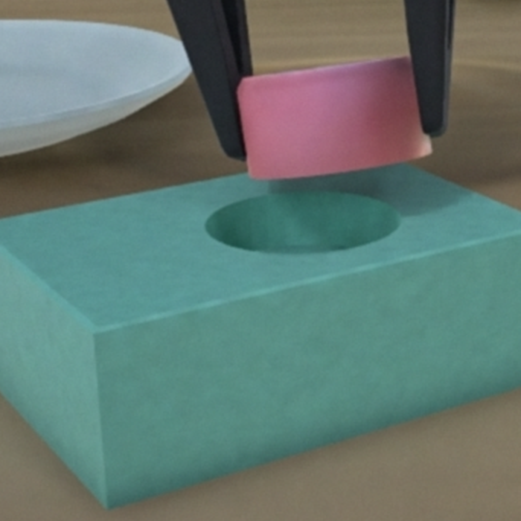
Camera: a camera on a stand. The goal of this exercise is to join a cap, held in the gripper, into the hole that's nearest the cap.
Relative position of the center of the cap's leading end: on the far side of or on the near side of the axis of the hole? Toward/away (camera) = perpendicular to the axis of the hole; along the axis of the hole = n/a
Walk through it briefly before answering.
Lower end at (340, 163), hole at (303, 220)
Gap along the axis ≈ 8.2 mm
Pushed straight in, it lands at (342, 208)
Its miss has a component of 10.3 px to the far side
Scale that way ≈ 1.78 px/mm
Offset = 10.3 / 1.78 = 5.8 mm
Answer: far side
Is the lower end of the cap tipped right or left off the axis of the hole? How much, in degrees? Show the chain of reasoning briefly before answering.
Lower end at (340, 163)
10 mm back along its center line: (332, 107)
If it were straight, that would be at (339, 108)
The difference has a component of 6.0 px left
At about 5.79 px/mm, that's 6.0 / 5.79 = 1.0 mm
Its top leans asin(1.0 / 10) = 6° that way, so its lower end points right
Answer: right, 6°
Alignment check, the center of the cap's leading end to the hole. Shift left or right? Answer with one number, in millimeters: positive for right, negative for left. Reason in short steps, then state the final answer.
Lower end at (340, 163), hole at (303, 220)
Gap along the axis ≈ 8.2 mm
Pushed straight in, it lands at (342, 208)
Its miss has a component of 39.4 px right
Scale that way ≈ 5.77 px/mm
Offset = 39.4 / 5.77 = 6.8 mm
Answer: -6.8
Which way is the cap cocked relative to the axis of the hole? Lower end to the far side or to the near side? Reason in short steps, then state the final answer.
If it were straight, the cap would be seen about 74° from end-on
It's seen about 85° from end-on
Its top leans 85 - 74 = 11° to the far side, so its lower end points to the near side
Answer: near side
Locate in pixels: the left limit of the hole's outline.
(202, 224)
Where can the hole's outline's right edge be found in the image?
(403, 216)
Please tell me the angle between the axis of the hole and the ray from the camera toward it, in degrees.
72°
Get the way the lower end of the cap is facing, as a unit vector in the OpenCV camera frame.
[0.14, 0.99, 0.08]
